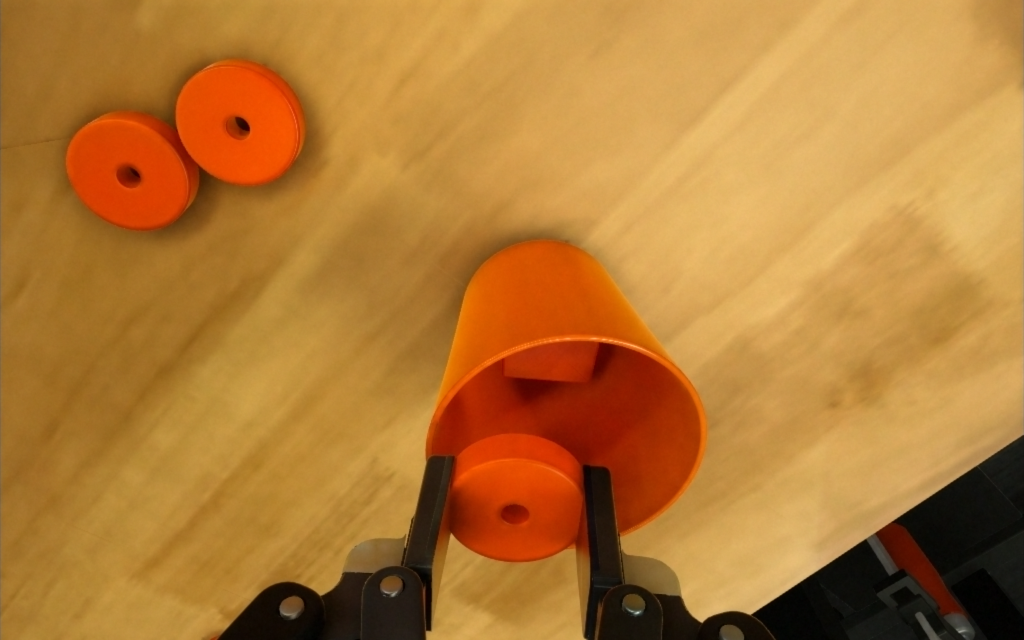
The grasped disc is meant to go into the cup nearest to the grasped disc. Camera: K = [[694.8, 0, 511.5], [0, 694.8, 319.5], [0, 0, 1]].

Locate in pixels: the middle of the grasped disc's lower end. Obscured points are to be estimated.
(516, 485)
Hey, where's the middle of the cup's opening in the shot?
(567, 454)
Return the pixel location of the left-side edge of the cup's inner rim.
(434, 473)
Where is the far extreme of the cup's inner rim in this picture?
(578, 544)
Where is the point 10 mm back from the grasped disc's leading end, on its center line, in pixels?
(515, 514)
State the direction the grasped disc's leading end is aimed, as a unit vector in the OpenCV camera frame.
[0.03, -0.53, 0.85]
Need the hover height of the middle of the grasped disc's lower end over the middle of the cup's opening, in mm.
12
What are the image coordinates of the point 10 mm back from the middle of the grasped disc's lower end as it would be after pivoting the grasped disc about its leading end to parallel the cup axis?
(519, 514)
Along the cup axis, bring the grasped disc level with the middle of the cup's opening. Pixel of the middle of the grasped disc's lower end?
(513, 454)
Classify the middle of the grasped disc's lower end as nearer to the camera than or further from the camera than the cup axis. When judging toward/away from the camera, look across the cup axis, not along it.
Nearer
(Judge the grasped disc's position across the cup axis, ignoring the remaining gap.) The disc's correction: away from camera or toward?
Away from the camera.
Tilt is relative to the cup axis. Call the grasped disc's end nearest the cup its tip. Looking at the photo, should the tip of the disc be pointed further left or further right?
It should be pointed further left.
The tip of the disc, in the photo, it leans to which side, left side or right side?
right
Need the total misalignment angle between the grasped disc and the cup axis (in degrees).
6
